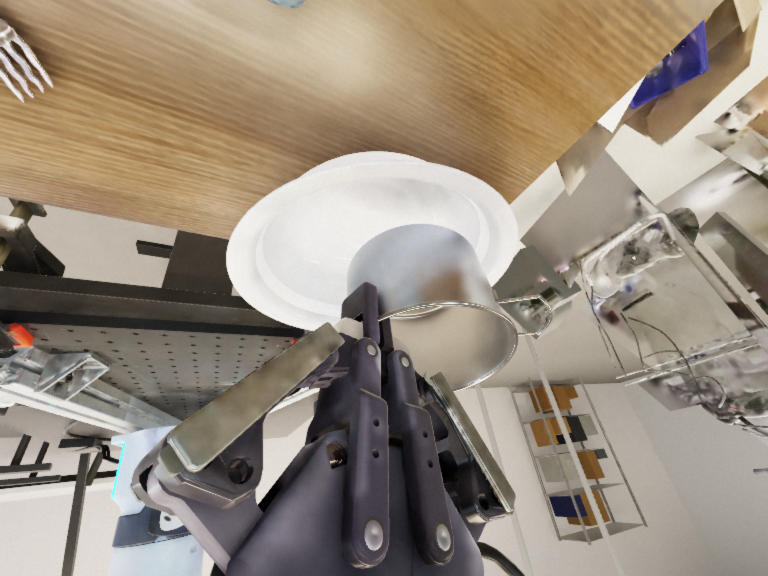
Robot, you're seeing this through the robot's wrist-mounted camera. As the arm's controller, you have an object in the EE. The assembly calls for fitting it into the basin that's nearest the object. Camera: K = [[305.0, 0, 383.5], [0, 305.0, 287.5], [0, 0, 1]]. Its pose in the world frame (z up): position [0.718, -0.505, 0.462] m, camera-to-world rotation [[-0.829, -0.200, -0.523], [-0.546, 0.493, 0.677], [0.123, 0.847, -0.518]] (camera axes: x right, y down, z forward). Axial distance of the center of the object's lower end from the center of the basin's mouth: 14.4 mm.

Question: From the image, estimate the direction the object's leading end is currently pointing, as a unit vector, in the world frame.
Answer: [-0.16, 0.16, -0.98]
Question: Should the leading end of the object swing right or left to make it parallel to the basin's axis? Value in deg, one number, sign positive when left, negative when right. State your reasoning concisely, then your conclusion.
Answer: Leading end at (412, 277)
50 mm back along its center line: (424, 336)
If it were straight, that would be at (425, 344)
The difference has a component of 1.5 px left
At about 1.67 px/mm, that's 1.5 / 1.67 = 0.9 mm
Its tail end leans asin(0.9 / 50) = 1° that way, so its leading end points right
=> +1
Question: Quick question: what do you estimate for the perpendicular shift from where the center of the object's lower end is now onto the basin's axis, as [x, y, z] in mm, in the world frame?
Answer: [8.2, 32.4, 0.0]
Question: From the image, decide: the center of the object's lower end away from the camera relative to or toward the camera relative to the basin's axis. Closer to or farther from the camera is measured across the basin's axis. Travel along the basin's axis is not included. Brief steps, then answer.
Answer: Leading end at (412, 277), basin at (375, 280)
Gap along the axis ≈ 14.4 mm
Pushed straight in, it lands at (408, 260)
Its miss has a component of 14.6 px toward the camera
Scale that way ≈ 0.75 px/mm
Offset = 14.6 / 0.75 = 19.5 mm
=> Toward
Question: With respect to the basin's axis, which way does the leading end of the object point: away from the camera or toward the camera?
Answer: Away
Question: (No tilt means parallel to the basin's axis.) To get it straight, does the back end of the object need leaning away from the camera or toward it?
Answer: Away from the camera
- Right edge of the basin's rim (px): (501, 260)
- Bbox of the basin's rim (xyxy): [237, 176, 503, 332]
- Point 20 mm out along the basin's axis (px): (378, 303)
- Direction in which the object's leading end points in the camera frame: [-0.08, -0.72, 0.69]
